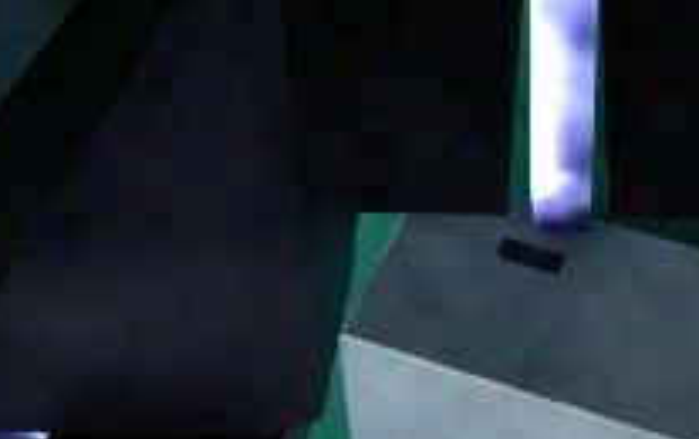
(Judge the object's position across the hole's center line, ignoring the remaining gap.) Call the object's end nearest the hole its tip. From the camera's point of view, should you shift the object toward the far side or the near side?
The near side
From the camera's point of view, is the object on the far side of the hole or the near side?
The far side
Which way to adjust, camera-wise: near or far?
Near.
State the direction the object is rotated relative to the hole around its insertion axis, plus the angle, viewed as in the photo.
counterclockwise, 16°
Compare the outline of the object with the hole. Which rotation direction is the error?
Counterclockwise
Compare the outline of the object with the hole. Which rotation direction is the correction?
Clockwise
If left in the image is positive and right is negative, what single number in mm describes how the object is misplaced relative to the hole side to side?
-3 mm
